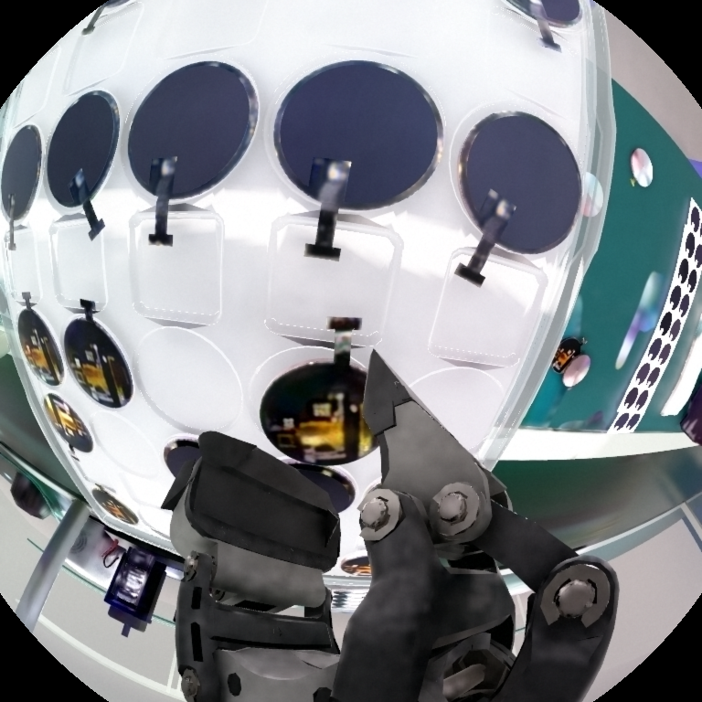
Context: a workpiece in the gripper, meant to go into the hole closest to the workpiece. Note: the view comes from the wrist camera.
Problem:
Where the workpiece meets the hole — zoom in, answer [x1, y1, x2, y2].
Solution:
[190, 280, 470, 560]
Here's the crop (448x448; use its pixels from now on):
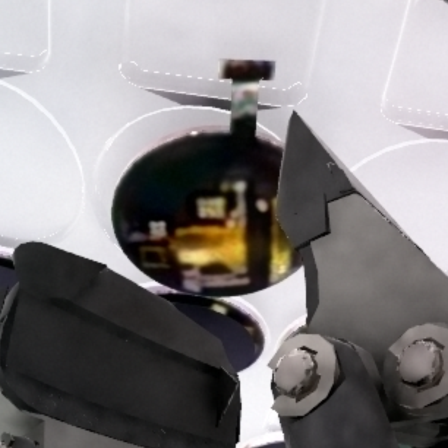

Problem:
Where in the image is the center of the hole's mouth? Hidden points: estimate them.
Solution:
(198, 208)

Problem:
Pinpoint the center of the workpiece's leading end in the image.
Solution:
(218, 217)

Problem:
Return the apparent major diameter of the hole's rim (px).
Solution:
219 px

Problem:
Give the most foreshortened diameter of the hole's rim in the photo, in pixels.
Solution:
170 px

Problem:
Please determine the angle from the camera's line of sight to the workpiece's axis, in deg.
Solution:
39.0°

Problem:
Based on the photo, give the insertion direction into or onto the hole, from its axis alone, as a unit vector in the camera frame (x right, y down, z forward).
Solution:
[0.00, -0.46, 0.89]

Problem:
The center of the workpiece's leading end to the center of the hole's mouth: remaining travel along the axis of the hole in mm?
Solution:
3.2 mm

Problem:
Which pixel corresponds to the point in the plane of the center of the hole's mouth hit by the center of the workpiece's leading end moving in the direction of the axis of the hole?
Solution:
(219, 208)

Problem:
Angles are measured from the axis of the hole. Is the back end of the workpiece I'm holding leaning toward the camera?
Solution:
Yes.

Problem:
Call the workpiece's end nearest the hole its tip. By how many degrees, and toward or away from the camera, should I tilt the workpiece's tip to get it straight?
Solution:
1.5 degrees, toward the camera.

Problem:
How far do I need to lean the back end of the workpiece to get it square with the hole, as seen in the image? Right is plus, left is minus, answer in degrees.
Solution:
-3.9°

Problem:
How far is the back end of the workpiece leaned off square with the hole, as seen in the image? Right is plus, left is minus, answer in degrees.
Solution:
3.9°
